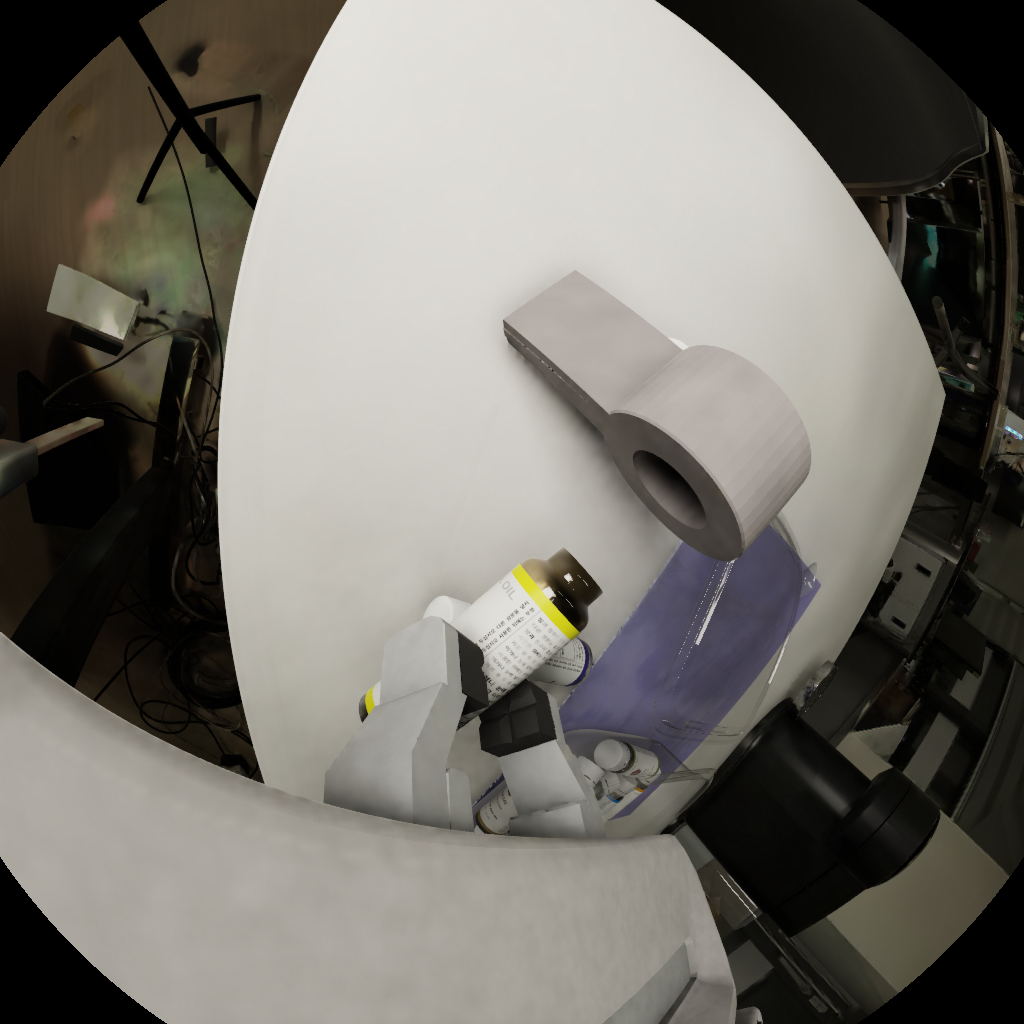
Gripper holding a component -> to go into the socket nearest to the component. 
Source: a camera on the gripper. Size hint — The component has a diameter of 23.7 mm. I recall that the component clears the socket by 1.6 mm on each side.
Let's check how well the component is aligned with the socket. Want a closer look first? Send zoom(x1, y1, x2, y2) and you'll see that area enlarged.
zoom(370, 350, 750, 730)
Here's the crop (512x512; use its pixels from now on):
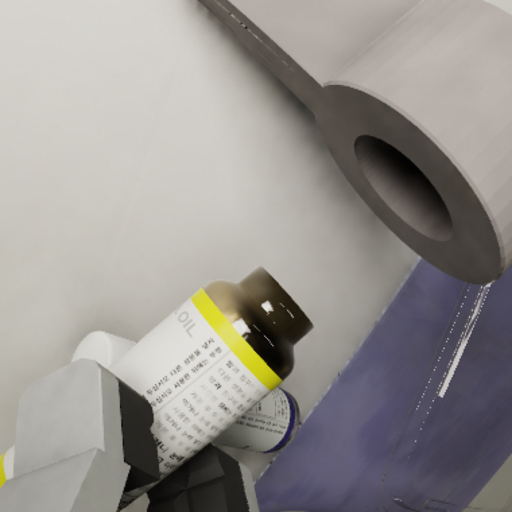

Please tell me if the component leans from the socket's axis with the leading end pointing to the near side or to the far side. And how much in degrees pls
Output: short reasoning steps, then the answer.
If it were straight, the component would be seen about 85° from end-on
It's seen about 86° from end-on
Its rear end leans 86 - 85 = 1° to the far side, so its leading end points to the near side
Answer: Near side, 1°

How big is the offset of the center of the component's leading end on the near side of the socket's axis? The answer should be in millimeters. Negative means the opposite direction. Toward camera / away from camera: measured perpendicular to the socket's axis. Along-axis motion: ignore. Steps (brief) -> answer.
Leading end at (286, 296), socket at (402, 189)
Gap along the axis ≈ 30.8 mm
Pushed straight in, it lands at (399, 191)
Its miss has a component of 3.3 px to the far side
Scale that way ≈ 1.73 px/mm
Offset = 3.3 / 1.73 = 1.9 mm
Answer: -1.9

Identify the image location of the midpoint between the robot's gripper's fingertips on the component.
(145, 424)

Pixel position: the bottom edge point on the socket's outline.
(447, 240)

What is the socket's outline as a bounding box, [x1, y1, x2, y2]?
[354, 135, 452, 241]

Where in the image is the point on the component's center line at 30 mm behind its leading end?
(167, 397)

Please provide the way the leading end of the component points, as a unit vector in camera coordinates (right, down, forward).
[0.76, -0.65, 0.03]
